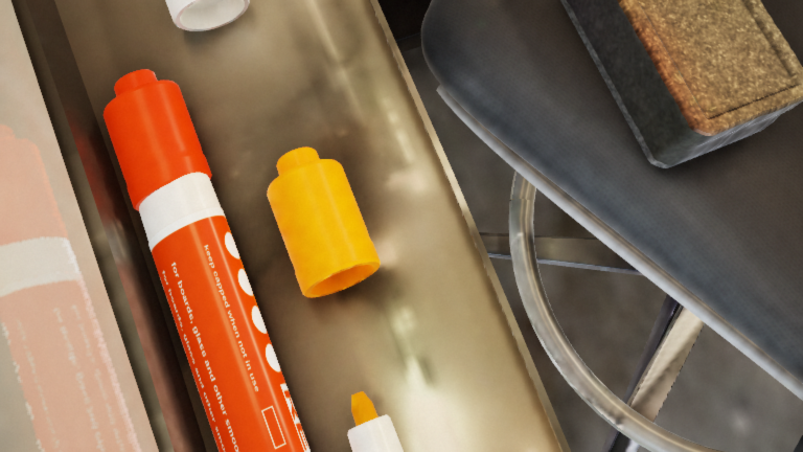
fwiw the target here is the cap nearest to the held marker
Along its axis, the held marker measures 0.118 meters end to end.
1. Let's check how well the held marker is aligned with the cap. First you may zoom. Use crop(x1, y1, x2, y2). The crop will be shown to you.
crop(200, 212, 440, 452)
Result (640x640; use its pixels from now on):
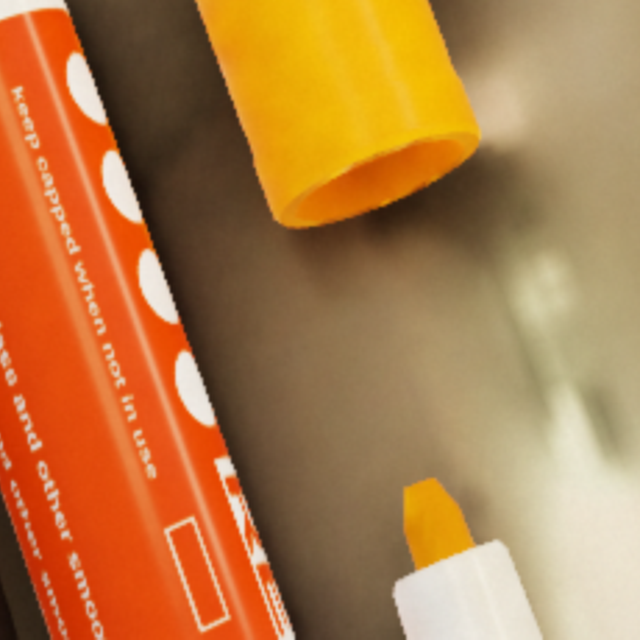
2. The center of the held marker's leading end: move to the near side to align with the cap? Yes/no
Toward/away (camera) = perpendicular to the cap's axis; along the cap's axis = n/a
yes
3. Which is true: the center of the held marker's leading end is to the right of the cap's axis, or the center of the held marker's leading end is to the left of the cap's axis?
left
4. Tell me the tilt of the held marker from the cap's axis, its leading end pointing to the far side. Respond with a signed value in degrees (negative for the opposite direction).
0
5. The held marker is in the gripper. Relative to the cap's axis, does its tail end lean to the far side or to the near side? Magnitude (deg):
0 degrees
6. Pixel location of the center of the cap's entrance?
(380, 180)
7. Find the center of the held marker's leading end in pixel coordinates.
(419, 483)
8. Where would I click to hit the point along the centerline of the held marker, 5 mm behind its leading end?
(442, 544)
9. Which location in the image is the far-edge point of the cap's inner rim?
(386, 199)
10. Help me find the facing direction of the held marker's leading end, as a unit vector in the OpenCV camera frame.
[-0.38, -0.89, 0.27]
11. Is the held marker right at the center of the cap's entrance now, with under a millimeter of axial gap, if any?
no
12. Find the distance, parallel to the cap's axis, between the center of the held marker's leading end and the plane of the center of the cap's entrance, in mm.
23.1 mm
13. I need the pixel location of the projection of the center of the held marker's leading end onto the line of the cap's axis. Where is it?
(490, 449)
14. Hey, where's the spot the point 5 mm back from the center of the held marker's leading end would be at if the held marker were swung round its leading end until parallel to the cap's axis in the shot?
(443, 544)
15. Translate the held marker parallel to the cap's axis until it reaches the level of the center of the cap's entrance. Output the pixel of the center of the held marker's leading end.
(312, 215)
